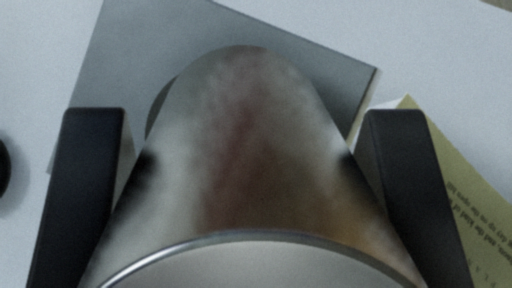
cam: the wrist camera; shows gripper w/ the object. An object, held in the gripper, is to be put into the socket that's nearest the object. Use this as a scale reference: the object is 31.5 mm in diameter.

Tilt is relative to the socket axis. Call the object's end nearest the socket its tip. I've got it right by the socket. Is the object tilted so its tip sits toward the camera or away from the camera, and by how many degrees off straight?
Tip away from the camera, 11°

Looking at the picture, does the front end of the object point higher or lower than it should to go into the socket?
higher

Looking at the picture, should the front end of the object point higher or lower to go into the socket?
lower

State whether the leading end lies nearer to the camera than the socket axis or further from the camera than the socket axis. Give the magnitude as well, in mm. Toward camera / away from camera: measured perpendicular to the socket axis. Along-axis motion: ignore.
nearer, 10 mm

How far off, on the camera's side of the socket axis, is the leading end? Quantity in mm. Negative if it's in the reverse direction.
10

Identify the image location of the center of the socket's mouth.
(216, 141)

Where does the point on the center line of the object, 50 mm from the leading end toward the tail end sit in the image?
(247, 246)

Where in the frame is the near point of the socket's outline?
(289, 119)

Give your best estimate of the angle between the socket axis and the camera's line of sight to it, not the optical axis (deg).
18°

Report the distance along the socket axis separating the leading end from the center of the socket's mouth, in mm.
11 mm

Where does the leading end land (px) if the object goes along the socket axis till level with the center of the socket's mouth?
(256, 121)

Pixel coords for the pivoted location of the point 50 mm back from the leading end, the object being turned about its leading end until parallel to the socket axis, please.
(129, 155)

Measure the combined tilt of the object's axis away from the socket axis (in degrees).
20°
